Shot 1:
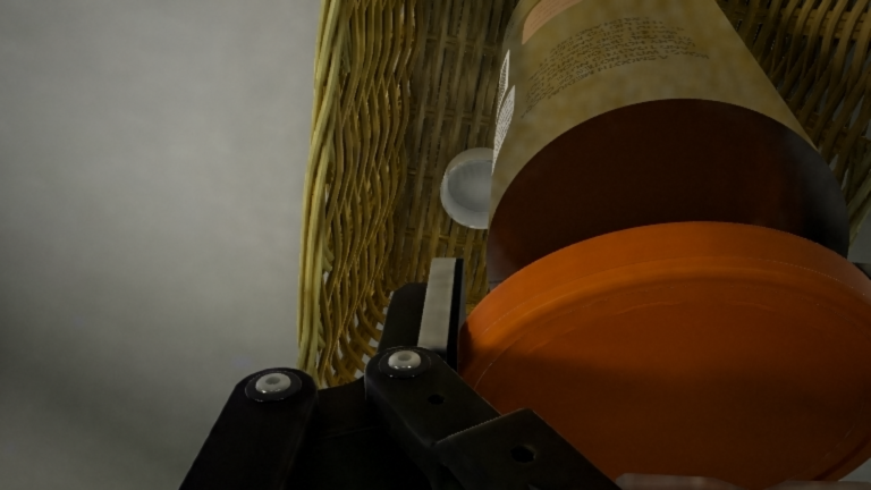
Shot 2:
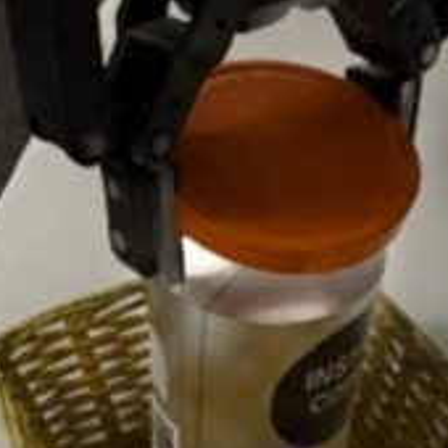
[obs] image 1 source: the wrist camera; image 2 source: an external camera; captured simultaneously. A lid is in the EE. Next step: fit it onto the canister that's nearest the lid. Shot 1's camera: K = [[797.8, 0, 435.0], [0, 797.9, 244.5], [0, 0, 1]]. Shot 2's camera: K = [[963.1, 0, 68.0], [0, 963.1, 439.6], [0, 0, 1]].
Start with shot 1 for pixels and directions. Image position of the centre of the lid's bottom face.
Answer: (660, 377)
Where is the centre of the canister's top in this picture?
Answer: (661, 263)
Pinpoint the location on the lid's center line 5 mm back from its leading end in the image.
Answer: (664, 401)
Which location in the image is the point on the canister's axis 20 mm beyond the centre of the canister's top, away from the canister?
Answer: (676, 323)
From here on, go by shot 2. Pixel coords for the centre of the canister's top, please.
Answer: (266, 243)
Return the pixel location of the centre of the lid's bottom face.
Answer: (274, 173)
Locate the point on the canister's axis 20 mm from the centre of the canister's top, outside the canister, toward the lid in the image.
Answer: (271, 189)
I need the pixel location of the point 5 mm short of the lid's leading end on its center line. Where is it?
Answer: (279, 160)
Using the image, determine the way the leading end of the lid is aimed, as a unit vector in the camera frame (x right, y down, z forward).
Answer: [-0.07, 0.53, 0.84]
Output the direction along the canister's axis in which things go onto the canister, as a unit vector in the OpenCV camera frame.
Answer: [0.08, 0.65, 0.76]
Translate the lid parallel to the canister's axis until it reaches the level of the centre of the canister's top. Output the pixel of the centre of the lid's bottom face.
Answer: (266, 256)
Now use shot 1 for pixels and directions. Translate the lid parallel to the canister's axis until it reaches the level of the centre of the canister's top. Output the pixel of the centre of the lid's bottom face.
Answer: (640, 282)
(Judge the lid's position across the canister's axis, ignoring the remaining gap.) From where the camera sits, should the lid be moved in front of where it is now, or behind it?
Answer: in front
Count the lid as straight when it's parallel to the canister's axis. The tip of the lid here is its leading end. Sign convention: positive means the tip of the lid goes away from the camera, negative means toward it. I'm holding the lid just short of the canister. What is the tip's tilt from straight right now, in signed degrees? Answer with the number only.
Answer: -12
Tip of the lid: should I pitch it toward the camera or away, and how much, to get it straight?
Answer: Away, 12°
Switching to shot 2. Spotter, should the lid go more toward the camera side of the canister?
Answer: No
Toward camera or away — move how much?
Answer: 6.1 mm away from the camera.
